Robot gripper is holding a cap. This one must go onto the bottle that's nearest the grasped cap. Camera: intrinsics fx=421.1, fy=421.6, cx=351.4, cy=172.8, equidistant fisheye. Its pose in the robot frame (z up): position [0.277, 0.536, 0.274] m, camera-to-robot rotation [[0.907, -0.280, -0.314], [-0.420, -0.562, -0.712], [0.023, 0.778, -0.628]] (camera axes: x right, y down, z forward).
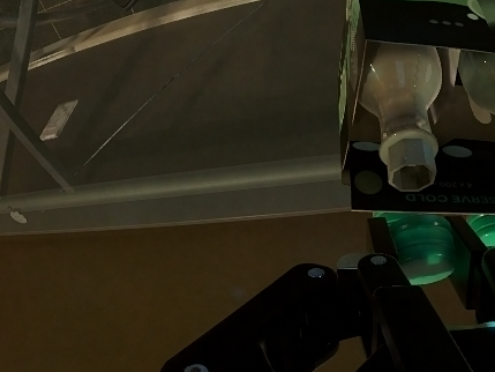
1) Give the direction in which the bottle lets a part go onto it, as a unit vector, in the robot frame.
[0.00, 0.00, -1.00]
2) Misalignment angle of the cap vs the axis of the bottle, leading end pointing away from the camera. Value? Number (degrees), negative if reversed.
-1
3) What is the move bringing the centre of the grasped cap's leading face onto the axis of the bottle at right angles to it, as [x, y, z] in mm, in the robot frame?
[0.6, -1.2, 0.0]
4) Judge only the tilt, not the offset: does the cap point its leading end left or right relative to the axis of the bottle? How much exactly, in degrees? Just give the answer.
0°
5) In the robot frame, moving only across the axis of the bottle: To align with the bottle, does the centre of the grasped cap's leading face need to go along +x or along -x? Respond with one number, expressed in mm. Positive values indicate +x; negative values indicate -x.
0.6
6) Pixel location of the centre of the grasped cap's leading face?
(417, 231)
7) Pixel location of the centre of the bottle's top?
(412, 177)
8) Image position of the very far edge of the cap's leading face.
(419, 247)
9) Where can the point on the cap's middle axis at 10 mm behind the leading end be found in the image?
(420, 255)
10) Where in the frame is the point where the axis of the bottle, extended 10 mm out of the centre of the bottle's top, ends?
(415, 197)
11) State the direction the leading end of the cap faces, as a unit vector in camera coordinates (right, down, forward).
[-0.03, -0.79, 0.62]
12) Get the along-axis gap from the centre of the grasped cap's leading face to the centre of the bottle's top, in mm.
26.8
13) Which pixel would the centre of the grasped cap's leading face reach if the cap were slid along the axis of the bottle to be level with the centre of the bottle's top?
(410, 176)
